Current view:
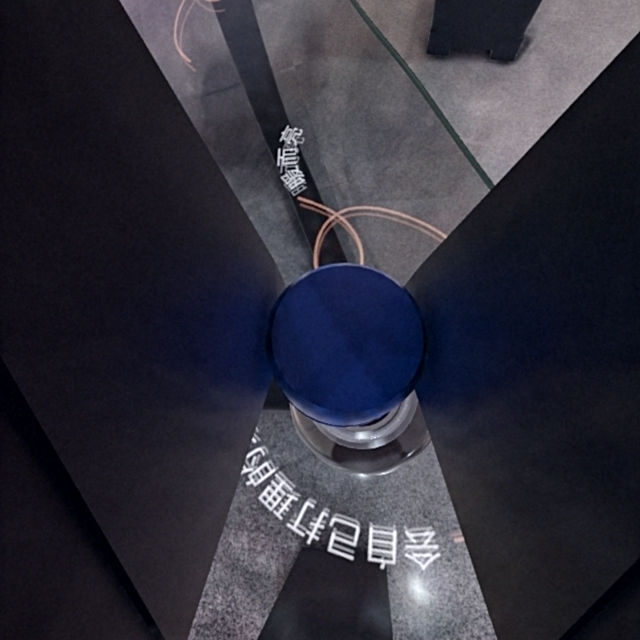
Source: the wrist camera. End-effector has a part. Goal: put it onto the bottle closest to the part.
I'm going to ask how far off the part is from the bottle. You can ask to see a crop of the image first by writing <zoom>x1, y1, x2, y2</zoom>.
<zoom>200, 260, 450, 510</zoom>
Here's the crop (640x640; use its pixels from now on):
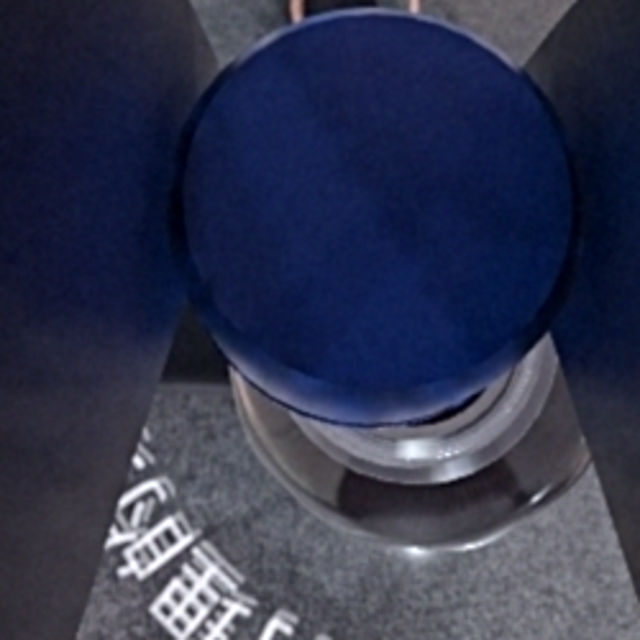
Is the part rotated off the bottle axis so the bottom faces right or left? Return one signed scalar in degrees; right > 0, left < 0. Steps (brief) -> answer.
Bottom at (364,248)
10 mm back along its center line: (369,221)
If it were straight, that would be at (354,231)
The difference has a component of 15.4 px right
At about 12.67 px/mm, that's 15.4 / 12.67 = 1.2 mm
Its rear end leans asin(1.2 / 10) = 7° that way, so its bottom points left
Final answer: -7
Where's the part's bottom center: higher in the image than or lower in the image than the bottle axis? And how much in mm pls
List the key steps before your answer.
Bottom at (364,248), bottle at (404,323)
Gap along the axis ≈ 8.8 mm
Pushed straight on, it lands at (370,259)
Its miss has a component of 63.9 px up in the image
Scale that way ≈ 10.37 px/mm
Offset = 63.9 / 10.37 = 6.2 mm
Final answer: Higher, 6.2 mm
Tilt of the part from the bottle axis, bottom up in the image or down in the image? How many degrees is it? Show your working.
Bottom at (364,248)
10 mm back along its center line: (369,221)
If it were straight, that would be at (354,231)
The difference has a component of 10.1 px up in the image
At about 12.58 px/mm, that's 10.1 / 12.58 = 0.8 mm
Its rear end leans asin(0.8 / 10) = 5° that way, so its bottom points down in the image
Final answer: Down, 5 deg
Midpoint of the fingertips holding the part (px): (353,110)
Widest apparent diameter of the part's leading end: 349 px
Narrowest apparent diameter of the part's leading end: 339 px
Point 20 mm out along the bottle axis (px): (396,309)
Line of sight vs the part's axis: 12 deg
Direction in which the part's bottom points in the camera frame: [0.01, 0.31, 0.95]
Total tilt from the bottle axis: 8 deg
